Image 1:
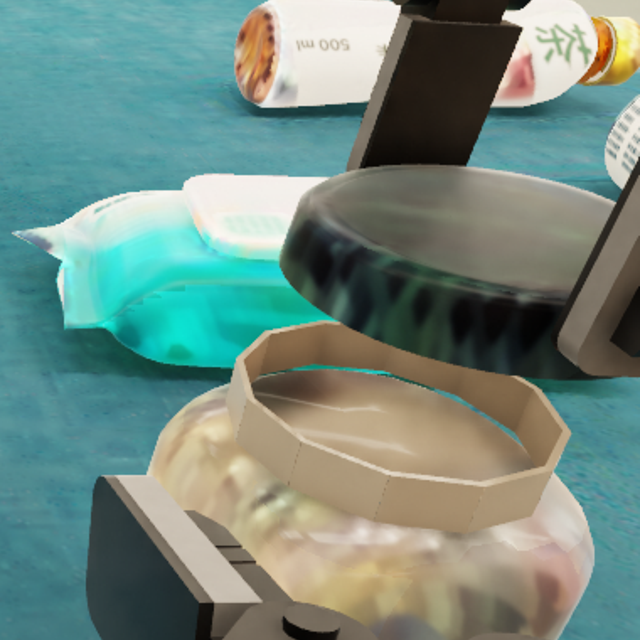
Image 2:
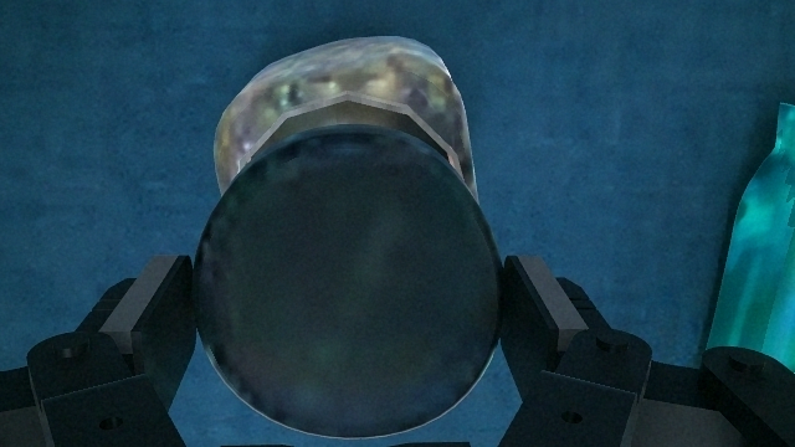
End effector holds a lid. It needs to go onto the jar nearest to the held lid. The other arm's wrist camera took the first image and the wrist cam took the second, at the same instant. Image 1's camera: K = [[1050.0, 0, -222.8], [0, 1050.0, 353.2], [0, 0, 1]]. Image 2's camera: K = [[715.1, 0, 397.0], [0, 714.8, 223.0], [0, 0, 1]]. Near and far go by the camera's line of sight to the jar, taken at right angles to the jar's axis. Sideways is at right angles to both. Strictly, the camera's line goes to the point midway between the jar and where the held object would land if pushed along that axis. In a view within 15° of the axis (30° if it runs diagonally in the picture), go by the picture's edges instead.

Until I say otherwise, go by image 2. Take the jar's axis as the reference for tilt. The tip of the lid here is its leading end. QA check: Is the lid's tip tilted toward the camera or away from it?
The tip is tilted 2° toward the camera.
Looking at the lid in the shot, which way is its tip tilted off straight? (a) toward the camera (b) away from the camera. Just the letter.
a
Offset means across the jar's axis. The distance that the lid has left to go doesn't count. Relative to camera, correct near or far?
Near
